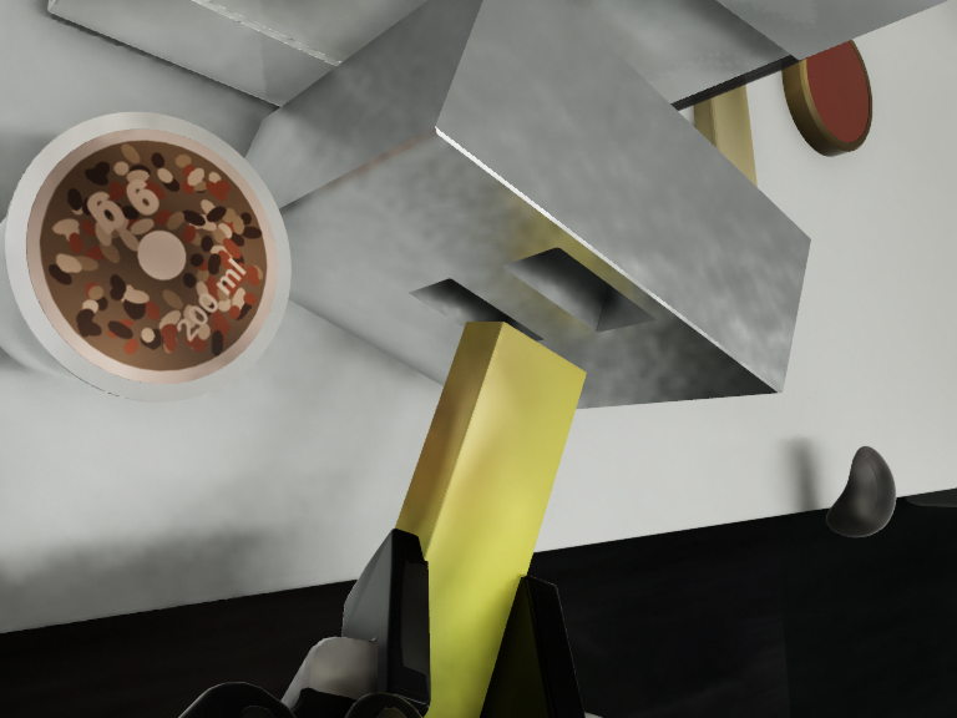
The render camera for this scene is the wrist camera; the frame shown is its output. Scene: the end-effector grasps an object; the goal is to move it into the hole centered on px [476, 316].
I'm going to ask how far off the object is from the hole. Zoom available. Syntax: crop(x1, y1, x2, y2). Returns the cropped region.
crop(280, 170, 810, 700)
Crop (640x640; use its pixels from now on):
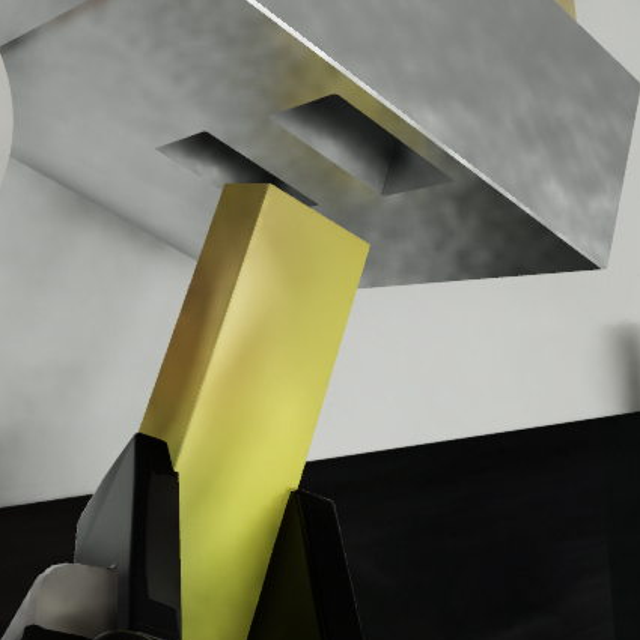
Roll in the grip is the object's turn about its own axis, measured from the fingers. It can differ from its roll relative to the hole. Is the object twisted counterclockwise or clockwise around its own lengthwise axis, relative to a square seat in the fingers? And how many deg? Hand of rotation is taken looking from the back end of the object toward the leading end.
Clockwise, 17°
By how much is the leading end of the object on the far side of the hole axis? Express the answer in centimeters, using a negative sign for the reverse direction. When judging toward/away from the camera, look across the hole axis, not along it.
-0.50
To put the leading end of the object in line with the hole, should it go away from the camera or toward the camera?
Away
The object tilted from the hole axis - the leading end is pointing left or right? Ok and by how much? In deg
Right, 1°
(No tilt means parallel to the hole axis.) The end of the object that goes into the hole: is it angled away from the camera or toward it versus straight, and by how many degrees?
Toward the camera, 5°
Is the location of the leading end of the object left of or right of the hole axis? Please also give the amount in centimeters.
Right, 1.19 cm
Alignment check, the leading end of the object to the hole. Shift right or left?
Left
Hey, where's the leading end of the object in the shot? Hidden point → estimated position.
[299, 210]
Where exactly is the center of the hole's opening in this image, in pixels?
[237, 176]
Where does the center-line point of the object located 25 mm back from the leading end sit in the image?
[252, 350]
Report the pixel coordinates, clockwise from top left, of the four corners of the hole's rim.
[151, 147], [206, 131], [321, 206], [263, 216]
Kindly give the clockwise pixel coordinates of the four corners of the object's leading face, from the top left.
[221, 180], [271, 177], [375, 240], [323, 240]
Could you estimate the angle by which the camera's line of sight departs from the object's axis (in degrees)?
73°
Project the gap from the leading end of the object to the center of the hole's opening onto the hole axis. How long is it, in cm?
0.46 cm
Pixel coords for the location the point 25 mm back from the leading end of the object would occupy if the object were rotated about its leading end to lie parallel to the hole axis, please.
[257, 348]
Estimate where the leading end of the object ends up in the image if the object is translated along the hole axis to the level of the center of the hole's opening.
[306, 186]
